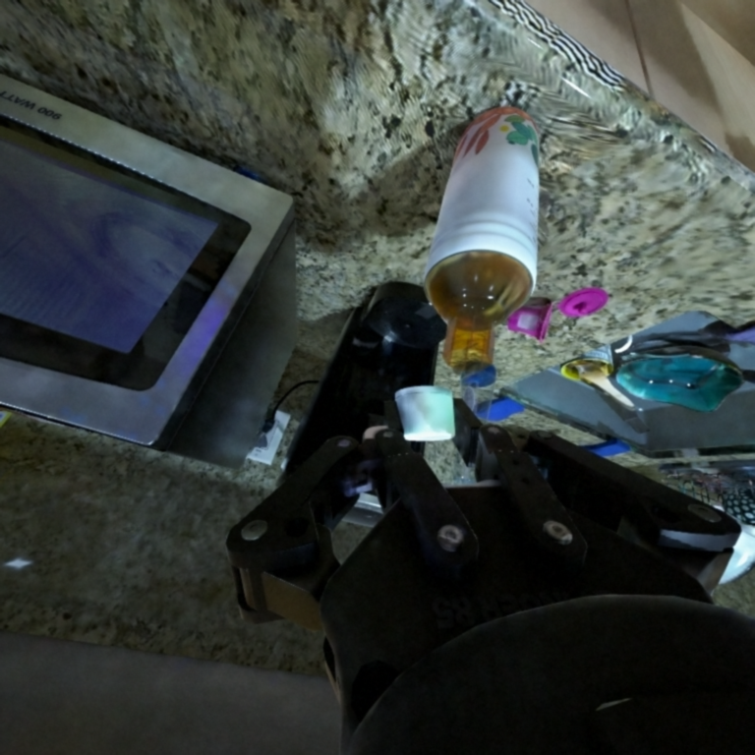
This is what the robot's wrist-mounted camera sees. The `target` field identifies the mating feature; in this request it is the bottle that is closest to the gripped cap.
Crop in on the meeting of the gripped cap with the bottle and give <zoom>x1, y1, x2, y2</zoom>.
<zoom>320, 310, 530, 520</zoom>
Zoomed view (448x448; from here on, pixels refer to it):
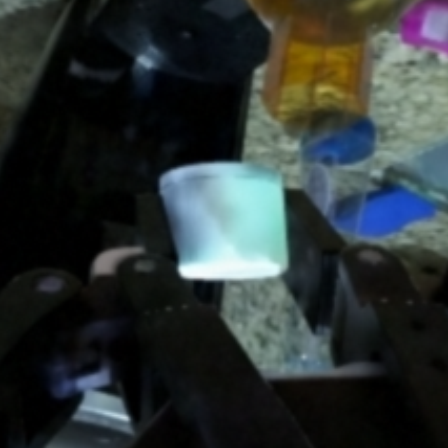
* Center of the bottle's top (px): (312,107)
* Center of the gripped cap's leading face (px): (219,178)
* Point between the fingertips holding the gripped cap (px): (215,224)
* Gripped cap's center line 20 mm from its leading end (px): (222,254)
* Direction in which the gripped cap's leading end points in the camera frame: [0.02, -0.95, 0.32]
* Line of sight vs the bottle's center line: 60 degrees
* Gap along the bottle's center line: 20.3 mm
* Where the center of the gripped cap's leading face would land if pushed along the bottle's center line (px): (233,113)
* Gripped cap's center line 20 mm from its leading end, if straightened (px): (205,250)
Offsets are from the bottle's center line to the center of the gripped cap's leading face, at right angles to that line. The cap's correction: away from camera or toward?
Toward the camera.
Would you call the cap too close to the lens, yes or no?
No
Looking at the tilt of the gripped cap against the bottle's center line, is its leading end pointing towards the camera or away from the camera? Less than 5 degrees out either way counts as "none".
Towards
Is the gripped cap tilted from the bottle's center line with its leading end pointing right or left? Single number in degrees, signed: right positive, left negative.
-12
